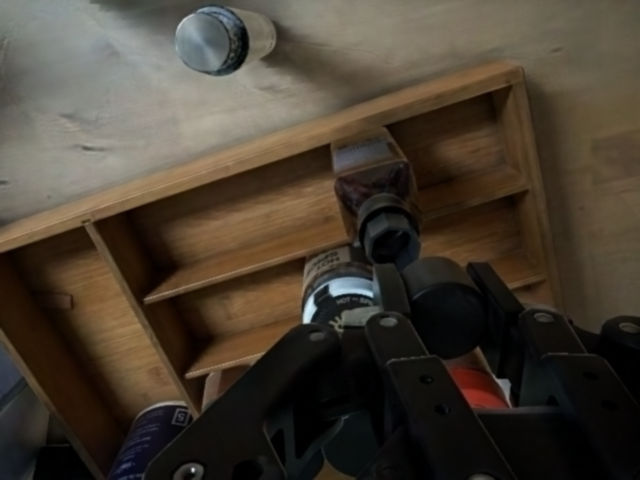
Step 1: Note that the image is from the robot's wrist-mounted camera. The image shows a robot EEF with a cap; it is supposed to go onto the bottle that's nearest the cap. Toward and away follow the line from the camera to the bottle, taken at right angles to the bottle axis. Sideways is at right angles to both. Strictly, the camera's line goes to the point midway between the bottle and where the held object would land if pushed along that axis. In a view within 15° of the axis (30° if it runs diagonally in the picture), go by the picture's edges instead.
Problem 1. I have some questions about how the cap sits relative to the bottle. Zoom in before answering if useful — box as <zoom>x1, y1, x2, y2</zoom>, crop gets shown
<zoom>350, 200, 500, 350</zoom>
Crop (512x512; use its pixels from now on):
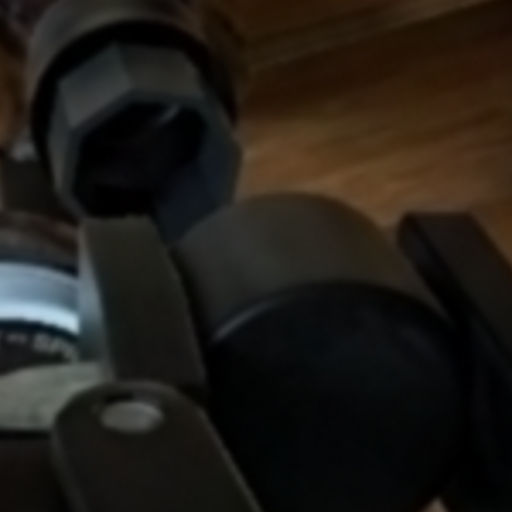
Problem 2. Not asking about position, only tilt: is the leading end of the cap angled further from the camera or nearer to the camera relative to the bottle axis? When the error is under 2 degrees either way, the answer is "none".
none
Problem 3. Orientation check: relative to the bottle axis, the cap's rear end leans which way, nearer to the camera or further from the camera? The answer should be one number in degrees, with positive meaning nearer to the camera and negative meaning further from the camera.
1
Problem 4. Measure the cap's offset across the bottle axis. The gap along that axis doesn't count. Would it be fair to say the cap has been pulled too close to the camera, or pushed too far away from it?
pushed
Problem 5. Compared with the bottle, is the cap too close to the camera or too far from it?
Too far
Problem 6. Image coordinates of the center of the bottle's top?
(150,174)
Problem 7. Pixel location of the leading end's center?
(279,312)
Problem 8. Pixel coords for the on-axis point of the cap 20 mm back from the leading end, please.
(327,419)
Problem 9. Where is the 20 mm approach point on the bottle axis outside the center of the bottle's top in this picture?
(176,252)
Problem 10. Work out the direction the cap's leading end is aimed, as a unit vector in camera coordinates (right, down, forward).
[-0.01, -0.38, 0.93]
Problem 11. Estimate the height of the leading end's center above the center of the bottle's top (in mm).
33 mm
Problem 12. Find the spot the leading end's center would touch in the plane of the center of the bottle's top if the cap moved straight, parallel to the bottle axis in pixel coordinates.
(221,175)
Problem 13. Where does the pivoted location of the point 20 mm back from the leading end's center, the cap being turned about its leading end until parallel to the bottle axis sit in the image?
(325,422)
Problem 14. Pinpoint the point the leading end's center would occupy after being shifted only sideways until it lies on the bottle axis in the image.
(196,311)
